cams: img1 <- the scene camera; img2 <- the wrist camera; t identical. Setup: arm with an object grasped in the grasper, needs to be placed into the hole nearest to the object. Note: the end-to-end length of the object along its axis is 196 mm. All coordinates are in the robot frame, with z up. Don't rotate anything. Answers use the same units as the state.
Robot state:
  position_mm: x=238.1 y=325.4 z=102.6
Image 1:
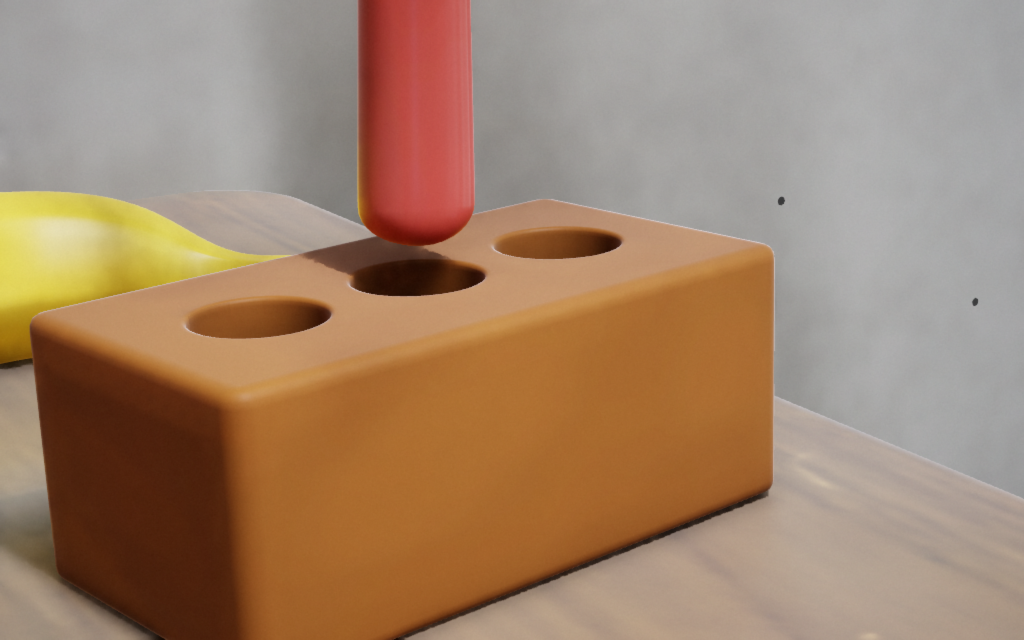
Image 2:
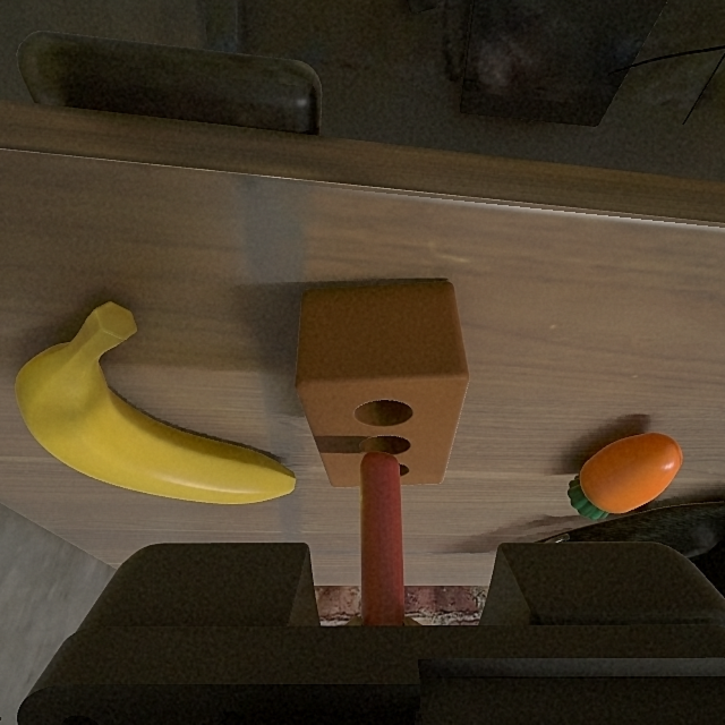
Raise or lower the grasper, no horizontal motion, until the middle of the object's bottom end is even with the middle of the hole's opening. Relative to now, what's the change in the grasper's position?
x=0.0 y=0.0 z=-4.3
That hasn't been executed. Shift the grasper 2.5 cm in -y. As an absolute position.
x=238.1 y=300.4 z=102.6
